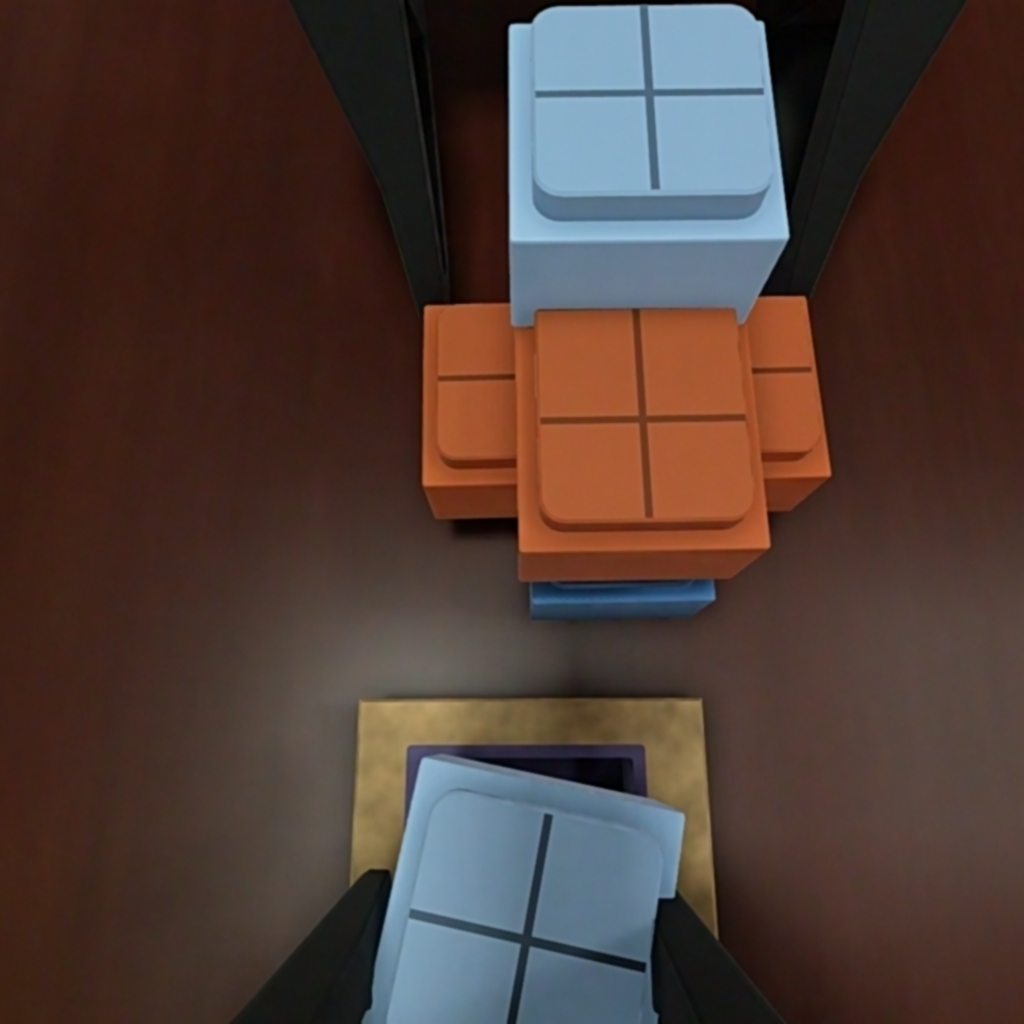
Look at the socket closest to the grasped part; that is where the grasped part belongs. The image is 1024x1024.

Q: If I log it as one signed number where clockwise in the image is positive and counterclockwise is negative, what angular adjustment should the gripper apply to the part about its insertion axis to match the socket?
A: -12°
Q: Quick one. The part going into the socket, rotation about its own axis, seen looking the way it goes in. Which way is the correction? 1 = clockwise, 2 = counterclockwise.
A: 2
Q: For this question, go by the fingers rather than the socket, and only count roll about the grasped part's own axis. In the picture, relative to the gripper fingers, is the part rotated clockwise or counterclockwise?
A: It's rotated clockwise.
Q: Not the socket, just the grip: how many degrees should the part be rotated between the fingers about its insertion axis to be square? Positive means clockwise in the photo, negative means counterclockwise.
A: -11°
